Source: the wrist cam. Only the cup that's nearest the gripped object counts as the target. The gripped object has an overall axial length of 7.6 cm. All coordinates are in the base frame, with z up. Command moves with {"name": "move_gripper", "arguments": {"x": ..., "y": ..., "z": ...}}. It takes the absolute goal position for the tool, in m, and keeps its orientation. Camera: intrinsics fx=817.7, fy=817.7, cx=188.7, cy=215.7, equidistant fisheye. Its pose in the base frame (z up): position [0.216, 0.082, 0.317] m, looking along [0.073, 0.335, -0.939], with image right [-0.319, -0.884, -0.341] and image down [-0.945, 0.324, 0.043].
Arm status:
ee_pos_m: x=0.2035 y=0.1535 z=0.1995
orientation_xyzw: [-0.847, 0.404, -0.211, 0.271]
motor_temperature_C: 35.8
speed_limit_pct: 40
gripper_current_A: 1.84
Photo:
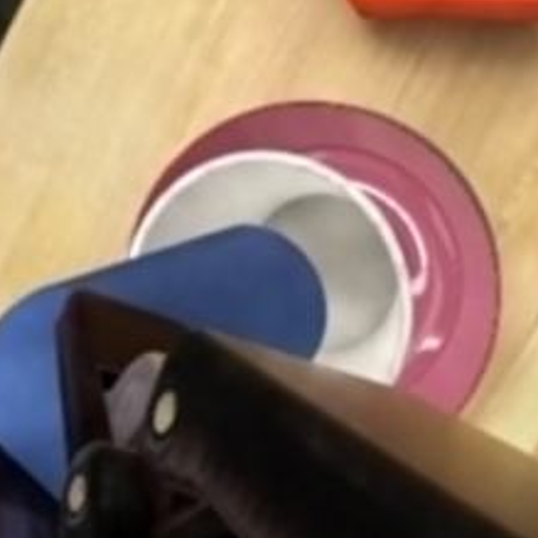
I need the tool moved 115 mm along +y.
{"name": "move_gripper", "arguments": {"x": 0.2035, "y": 0.2685, "z": 0.1995}}

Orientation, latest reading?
[-0.847, 0.404, -0.211, 0.271]

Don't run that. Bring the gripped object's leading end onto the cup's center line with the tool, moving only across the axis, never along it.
{"name": "move_gripper", "arguments": {"x": 0.2006, "y": 0.1552, "z": 0.1995}}
